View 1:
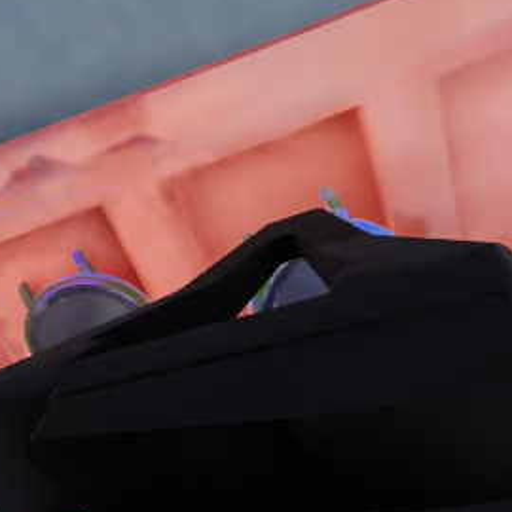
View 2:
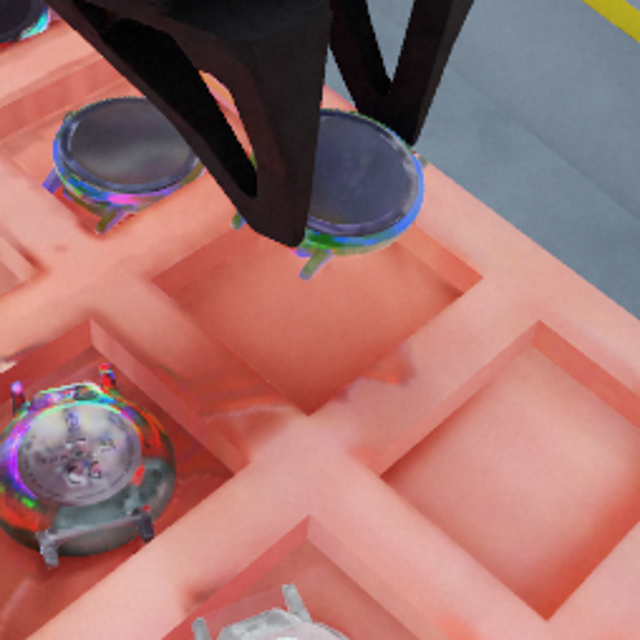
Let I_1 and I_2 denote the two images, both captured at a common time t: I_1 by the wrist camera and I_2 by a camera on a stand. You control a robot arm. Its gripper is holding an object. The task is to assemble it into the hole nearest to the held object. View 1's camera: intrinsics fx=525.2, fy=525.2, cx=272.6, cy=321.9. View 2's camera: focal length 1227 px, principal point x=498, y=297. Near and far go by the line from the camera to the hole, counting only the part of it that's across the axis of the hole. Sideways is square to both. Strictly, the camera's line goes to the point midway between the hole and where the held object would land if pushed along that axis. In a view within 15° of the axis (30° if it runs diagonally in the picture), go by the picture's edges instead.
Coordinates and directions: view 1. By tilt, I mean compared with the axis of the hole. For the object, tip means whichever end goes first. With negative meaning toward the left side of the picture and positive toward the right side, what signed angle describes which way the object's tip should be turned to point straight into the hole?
+7°
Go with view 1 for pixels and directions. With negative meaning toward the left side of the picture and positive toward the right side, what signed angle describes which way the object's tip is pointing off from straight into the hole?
-7°
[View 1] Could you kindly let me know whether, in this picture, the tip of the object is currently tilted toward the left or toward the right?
The tip is tilted toward the left.
